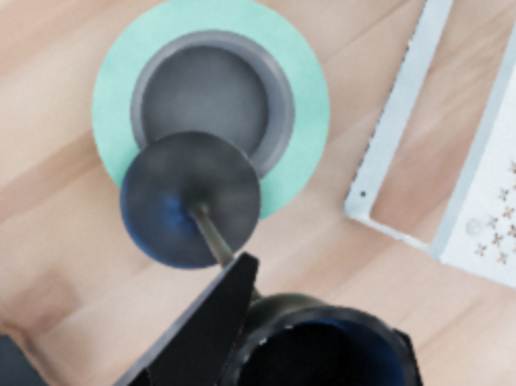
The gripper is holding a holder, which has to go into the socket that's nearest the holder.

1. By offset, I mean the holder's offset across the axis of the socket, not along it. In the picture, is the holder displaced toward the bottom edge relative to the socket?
Yes
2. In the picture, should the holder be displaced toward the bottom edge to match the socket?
No
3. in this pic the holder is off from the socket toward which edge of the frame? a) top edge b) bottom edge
b
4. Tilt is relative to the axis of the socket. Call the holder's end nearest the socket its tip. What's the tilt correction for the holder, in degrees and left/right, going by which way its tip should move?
2° left
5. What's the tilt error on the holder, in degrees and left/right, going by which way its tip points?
2° right
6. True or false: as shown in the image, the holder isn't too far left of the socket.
False
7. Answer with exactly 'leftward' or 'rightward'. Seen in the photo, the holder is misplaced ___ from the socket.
leftward
